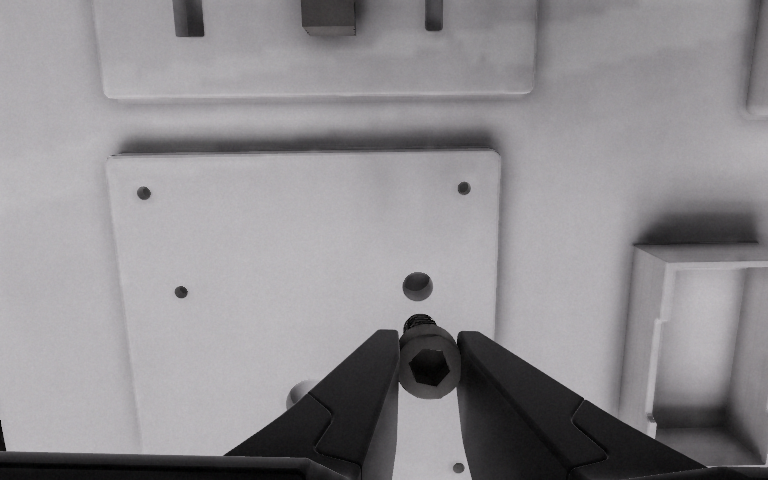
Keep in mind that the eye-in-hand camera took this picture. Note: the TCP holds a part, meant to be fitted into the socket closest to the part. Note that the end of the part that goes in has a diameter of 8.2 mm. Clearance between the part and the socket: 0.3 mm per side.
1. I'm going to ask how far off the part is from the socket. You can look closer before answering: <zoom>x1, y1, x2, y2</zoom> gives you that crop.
<zoom>310, 240, 510, 440</zoom>
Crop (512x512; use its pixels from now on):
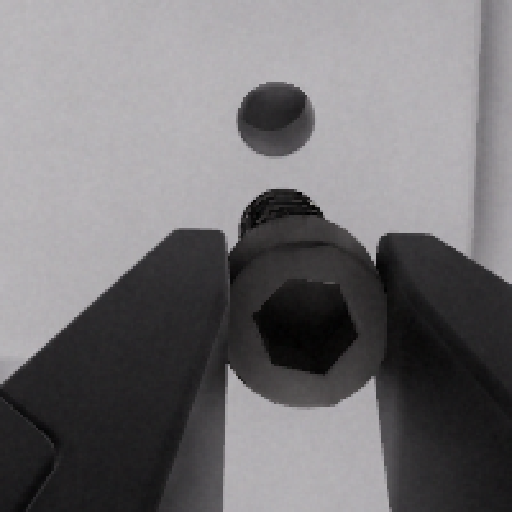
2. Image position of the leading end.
[281, 230]
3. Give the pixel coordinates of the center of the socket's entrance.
[276, 119]
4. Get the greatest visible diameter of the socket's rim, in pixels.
77
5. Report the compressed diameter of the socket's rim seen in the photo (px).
73
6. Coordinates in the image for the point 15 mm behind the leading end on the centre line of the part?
[293, 275]
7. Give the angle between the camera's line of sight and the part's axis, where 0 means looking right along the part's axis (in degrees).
15
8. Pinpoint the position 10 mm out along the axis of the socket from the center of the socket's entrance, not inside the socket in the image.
[283, 148]
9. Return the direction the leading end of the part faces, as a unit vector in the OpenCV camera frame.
[0.00, -0.08, 1.00]
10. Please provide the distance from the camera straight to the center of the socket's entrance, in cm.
15.9 cm
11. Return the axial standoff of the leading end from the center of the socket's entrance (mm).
30.7
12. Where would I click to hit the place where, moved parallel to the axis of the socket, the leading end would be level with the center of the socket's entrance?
[258, 126]
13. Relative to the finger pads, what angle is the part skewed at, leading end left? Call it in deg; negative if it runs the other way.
0
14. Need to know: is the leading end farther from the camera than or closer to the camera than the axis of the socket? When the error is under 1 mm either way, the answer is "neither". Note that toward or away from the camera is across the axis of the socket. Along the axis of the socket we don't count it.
neither
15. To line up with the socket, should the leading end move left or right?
Right
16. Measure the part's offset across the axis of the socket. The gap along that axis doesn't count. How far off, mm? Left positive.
2.1 mm
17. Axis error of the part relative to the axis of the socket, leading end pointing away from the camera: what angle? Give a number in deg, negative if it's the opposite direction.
+9
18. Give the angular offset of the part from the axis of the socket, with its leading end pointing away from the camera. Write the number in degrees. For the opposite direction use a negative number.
+9
